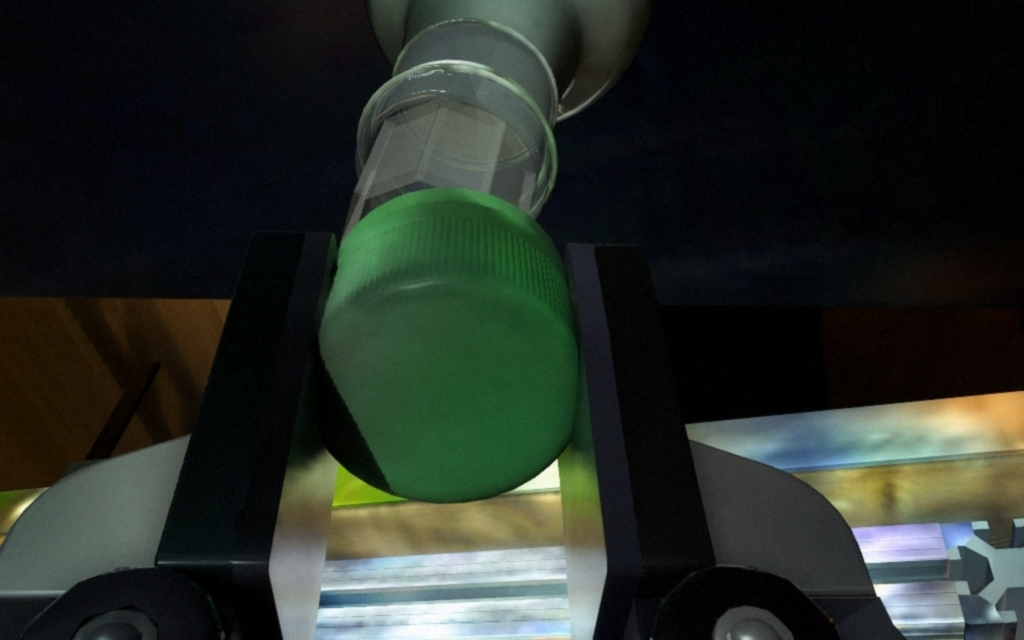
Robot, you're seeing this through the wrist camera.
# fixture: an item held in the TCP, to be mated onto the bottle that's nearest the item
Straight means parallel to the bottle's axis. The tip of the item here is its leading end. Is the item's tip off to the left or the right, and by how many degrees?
The left, 6.3°

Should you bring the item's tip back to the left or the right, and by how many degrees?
The right, 6.3°

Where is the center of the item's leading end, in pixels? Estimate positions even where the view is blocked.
(449,296)

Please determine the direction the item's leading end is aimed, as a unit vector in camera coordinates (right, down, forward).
[-0.05, -0.52, 0.85]

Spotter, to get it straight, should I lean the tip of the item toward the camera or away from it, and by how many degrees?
Toward the camera, 14.1°

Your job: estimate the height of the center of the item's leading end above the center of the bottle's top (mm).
8

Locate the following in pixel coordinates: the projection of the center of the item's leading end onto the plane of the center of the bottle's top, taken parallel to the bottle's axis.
(461,248)

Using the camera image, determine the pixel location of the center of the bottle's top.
(429,247)

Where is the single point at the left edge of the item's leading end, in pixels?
(330,270)

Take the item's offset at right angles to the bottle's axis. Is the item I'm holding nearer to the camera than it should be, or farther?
It's nearer than it should be.

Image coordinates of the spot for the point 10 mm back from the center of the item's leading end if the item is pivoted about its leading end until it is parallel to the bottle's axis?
(431,365)
